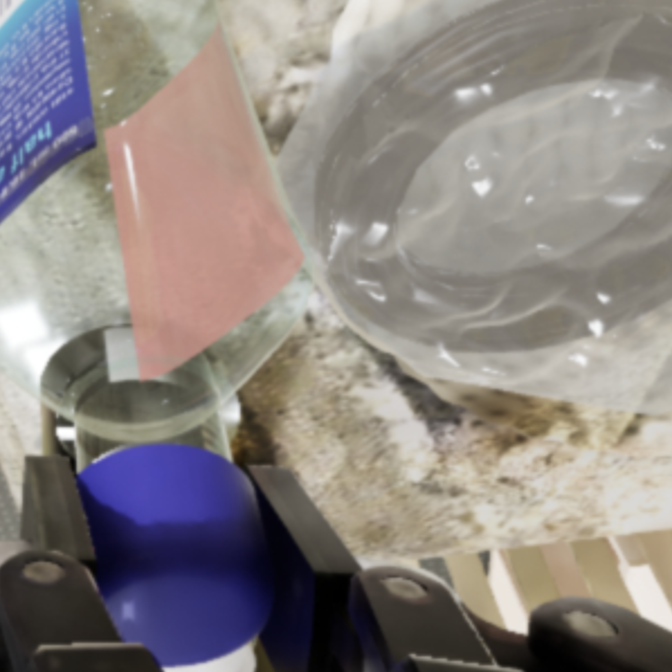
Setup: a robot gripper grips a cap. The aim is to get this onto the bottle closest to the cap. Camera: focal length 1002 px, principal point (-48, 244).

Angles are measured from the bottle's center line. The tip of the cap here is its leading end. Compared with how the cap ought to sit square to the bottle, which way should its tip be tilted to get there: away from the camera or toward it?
Toward it
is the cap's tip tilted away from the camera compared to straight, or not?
yes
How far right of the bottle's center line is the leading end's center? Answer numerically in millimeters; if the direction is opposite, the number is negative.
-1
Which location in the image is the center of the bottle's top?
(157, 488)
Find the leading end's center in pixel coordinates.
(156, 509)
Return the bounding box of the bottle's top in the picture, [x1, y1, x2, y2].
[78, 438, 237, 533]
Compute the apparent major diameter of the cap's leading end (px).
197 px
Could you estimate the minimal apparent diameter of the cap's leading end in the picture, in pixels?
126 px
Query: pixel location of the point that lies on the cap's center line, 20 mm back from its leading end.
(174, 620)
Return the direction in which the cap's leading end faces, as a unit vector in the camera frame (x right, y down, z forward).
[0.04, -0.59, 0.81]
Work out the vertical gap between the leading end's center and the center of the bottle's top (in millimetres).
4 mm
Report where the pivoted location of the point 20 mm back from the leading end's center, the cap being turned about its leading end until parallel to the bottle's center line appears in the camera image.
(172, 625)
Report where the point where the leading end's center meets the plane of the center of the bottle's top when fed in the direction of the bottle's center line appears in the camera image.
(153, 490)
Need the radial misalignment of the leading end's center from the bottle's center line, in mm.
1 mm
